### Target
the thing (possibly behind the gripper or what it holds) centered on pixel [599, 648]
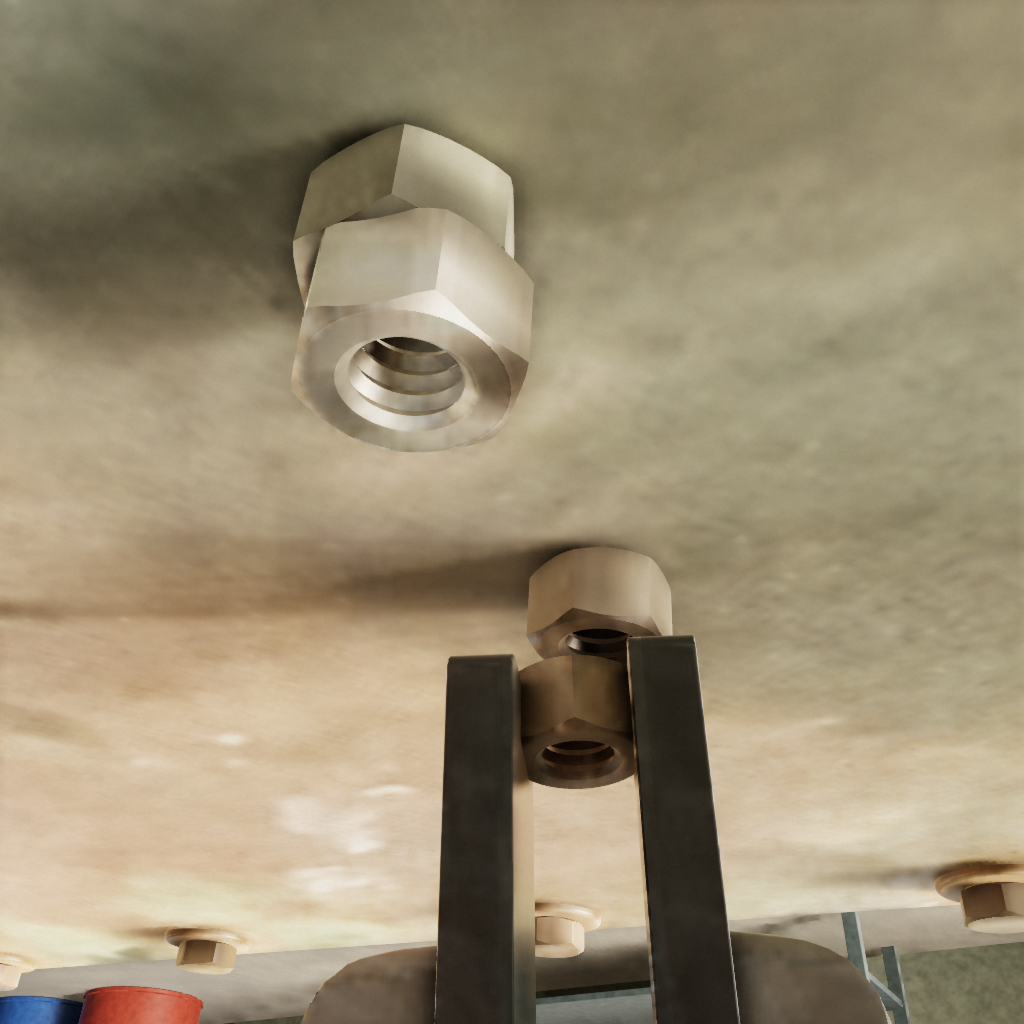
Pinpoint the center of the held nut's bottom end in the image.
(575, 687)
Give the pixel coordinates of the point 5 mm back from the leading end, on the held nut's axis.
(577, 728)
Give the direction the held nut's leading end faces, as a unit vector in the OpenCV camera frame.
[0.00, -0.77, 0.64]
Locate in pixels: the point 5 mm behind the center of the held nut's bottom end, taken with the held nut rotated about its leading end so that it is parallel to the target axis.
(574, 730)
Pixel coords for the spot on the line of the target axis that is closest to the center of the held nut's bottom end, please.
(599, 674)
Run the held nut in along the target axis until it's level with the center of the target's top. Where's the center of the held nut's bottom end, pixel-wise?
(575, 662)
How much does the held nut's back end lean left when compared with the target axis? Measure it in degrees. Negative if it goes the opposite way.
-3
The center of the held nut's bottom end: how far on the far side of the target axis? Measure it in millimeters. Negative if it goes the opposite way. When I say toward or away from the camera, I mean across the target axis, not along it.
+3
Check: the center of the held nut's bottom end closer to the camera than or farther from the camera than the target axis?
Farther
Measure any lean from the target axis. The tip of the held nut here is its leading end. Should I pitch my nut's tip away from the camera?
No.
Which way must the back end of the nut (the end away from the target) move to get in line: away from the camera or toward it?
Away from the camera
